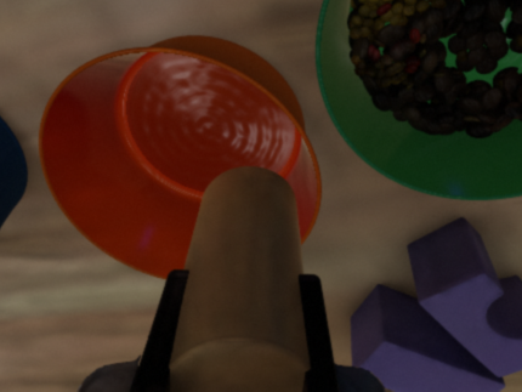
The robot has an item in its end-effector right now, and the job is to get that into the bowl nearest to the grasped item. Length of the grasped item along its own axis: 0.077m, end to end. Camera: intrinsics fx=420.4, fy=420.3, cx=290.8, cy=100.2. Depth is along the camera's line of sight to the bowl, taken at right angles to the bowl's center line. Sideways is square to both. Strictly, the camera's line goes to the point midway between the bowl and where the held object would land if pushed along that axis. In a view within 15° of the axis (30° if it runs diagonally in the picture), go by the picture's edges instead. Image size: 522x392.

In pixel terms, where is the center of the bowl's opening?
(177, 183)

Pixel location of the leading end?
(249, 206)

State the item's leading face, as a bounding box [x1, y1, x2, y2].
[201, 165, 296, 245]

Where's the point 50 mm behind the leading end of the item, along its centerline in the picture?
(246, 307)

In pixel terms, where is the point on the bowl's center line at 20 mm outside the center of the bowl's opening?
(159, 216)

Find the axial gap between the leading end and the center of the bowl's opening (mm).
6.9 mm

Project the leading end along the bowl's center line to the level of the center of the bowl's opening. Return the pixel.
(252, 195)

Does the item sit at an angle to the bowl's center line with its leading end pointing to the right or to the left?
left

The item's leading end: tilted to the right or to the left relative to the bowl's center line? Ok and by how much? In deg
left, 7°

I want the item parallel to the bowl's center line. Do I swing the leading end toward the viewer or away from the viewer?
toward
